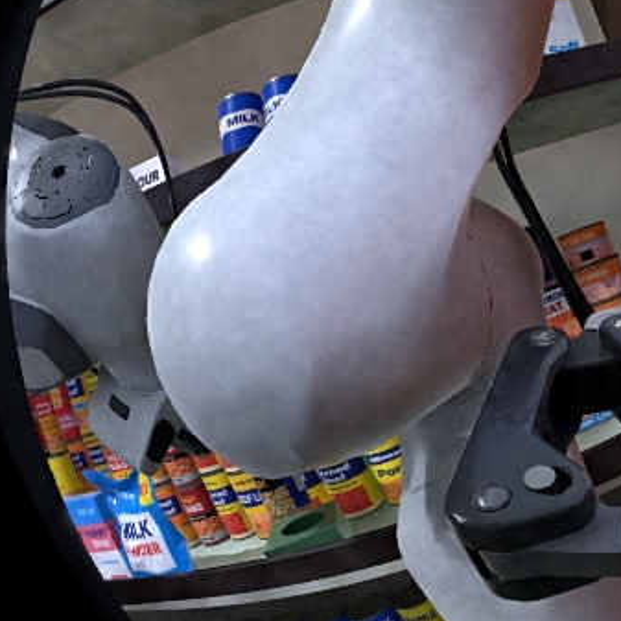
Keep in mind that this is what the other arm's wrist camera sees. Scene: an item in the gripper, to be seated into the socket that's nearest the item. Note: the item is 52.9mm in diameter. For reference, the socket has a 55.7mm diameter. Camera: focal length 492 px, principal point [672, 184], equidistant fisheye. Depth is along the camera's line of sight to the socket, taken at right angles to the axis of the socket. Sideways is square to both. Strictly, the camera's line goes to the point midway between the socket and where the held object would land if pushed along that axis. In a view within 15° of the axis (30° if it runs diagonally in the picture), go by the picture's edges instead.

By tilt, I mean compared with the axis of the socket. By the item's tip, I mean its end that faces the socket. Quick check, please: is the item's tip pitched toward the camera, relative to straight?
Yes

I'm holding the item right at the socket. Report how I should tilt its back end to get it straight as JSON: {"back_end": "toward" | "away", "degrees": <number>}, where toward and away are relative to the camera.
{"back_end": "toward", "degrees": 7}

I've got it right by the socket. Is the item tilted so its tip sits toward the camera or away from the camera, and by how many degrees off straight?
Tip toward the camera, 7°

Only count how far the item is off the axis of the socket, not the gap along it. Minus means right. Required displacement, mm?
-3 mm

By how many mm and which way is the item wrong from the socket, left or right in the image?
3 mm left

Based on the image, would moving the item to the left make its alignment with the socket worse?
Yes
